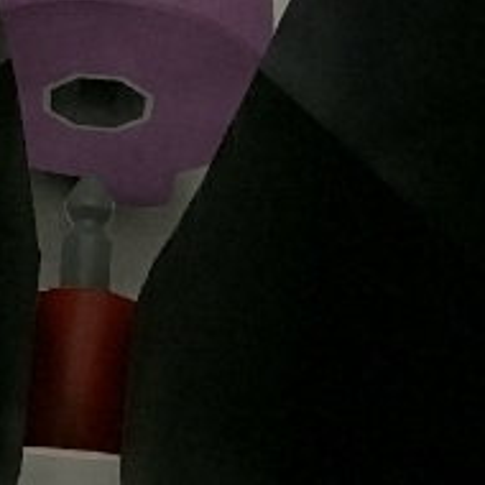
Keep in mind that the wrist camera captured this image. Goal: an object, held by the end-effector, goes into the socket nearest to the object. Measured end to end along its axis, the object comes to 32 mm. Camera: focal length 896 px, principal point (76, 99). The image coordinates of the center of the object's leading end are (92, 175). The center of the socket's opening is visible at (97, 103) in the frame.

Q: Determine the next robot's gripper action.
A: Tilt the object's tail end 5 degrees toward the viewer, pivoting on its leading end. Move the object 4.3 mm away from the viewer. Then push it straight in.
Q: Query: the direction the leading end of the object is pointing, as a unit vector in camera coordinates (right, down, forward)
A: [0.08, -0.90, 0.43]
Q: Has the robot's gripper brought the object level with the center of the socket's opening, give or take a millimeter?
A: no
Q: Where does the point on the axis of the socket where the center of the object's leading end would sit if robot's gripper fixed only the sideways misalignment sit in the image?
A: (90, 190)
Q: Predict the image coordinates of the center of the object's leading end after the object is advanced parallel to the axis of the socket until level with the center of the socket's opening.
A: (99, 87)
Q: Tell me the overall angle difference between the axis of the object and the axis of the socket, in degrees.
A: 5 degrees
